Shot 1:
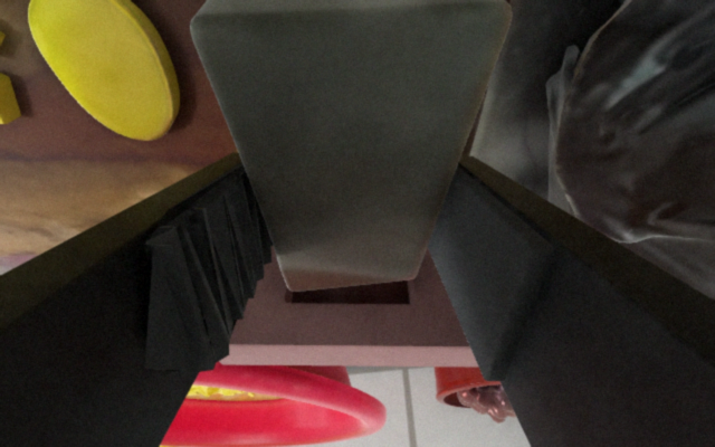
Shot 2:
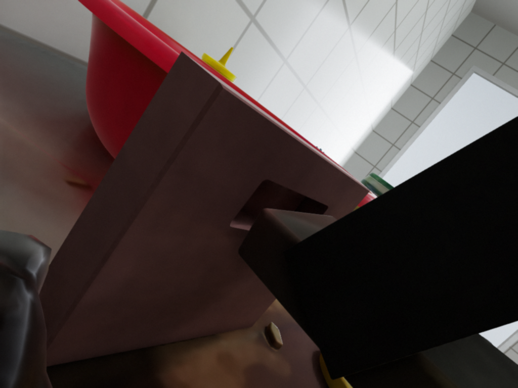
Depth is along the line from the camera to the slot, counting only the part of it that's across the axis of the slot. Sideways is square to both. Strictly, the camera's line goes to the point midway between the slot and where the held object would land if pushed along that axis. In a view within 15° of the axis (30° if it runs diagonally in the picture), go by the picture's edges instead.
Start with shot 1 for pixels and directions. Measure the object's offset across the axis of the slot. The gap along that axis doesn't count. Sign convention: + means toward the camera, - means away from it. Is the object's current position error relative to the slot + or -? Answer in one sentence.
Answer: The error is -.
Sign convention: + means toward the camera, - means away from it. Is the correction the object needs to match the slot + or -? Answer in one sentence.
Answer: The correction is +.
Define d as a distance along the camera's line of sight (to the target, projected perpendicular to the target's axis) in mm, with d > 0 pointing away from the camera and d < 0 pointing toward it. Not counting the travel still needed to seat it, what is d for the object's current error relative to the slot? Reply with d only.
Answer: 3
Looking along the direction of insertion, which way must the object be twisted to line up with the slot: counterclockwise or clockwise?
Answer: clockwise
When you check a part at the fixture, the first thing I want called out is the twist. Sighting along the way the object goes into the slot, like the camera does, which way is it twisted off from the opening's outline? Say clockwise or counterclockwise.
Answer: counterclockwise
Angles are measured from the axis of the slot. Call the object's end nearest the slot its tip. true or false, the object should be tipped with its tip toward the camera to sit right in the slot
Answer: true
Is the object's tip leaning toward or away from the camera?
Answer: It's leaning away from the camera.
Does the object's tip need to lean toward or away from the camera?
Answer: It needs to lean toward the camera.
